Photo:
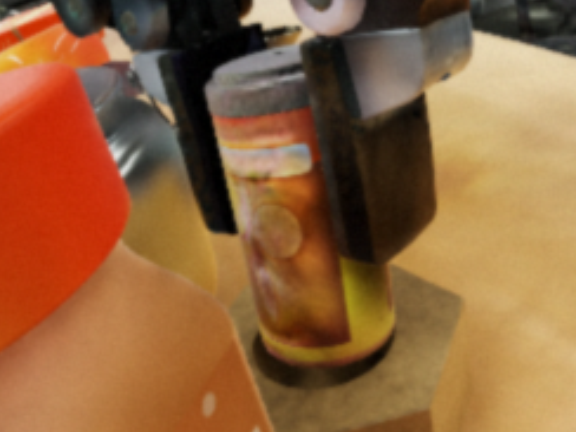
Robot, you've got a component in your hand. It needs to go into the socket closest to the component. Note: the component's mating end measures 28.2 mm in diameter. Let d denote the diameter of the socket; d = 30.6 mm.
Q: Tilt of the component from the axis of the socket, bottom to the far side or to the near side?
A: near side
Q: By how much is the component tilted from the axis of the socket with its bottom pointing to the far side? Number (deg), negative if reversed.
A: -6
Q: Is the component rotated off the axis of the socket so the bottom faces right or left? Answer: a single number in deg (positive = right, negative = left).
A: -3
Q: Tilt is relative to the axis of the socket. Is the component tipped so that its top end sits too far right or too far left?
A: right
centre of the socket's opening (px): [322, 336]
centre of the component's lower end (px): [329, 330]
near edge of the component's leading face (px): [341, 369]
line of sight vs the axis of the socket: 51 degrees
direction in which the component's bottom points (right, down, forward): [0.23, 0.87, 0.43]
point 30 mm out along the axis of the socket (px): [287, 212]
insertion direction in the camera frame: [0.28, 0.81, 0.51]
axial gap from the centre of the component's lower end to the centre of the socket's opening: 0.12 cm
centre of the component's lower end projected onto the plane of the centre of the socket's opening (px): [330, 335]
